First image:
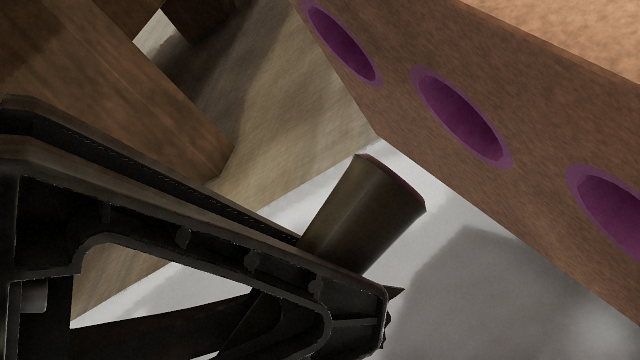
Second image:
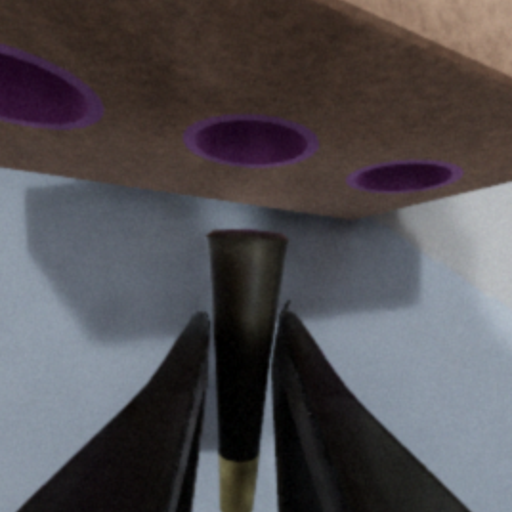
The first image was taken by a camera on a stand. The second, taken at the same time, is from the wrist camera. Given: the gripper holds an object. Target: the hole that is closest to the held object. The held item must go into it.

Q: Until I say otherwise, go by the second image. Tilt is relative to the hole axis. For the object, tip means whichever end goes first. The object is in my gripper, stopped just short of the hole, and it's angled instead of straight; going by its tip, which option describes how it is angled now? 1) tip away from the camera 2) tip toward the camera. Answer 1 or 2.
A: 2
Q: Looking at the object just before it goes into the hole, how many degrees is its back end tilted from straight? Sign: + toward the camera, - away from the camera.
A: -8°
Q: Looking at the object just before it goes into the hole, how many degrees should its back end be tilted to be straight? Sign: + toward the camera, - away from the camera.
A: +8°
